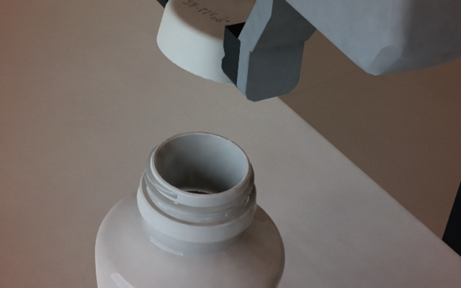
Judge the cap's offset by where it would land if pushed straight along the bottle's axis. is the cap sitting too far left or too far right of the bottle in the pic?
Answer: too far right
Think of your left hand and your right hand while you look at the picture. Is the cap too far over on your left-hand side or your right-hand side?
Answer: It's too far over on the right-hand side.
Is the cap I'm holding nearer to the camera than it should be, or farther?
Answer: It's farther than it should be.
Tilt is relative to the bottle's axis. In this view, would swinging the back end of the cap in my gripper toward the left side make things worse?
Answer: No
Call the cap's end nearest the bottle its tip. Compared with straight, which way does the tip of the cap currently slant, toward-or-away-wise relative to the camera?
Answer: Toward the camera
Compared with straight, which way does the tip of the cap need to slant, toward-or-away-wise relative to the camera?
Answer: Away from the camera
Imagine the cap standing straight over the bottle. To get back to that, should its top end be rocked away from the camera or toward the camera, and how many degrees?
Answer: Toward the camera, 10 degrees.
